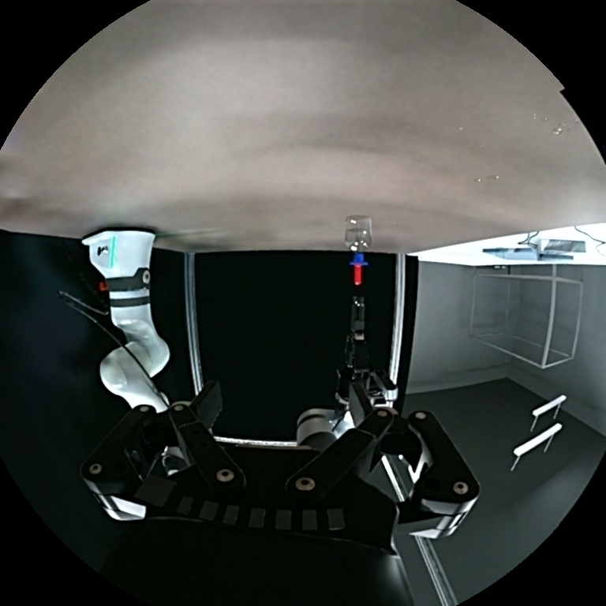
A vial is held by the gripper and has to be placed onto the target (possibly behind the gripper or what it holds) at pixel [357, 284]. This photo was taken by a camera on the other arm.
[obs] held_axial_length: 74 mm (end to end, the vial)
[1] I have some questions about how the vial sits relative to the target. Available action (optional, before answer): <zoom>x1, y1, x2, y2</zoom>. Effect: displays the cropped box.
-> <zoom>320, 250, 420, 350</zoom>
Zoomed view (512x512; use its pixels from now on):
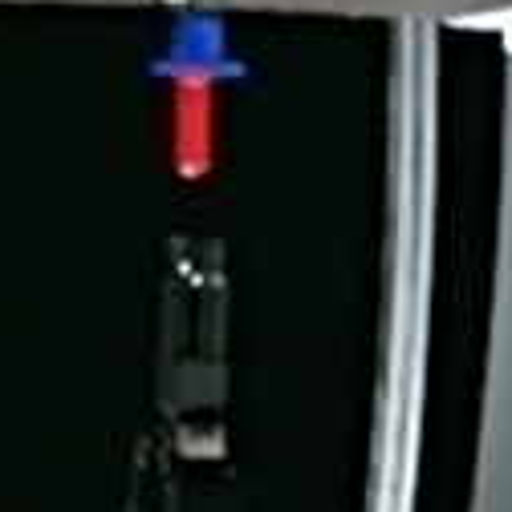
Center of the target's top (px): [192, 173]
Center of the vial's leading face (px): [197, 238]
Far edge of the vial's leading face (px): [196, 236]
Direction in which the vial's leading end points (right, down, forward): [0.01, -0.99, -0.11]
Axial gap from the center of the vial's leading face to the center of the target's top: 27.2 mm
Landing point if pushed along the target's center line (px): [198, 173]
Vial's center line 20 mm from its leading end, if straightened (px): [195, 285]
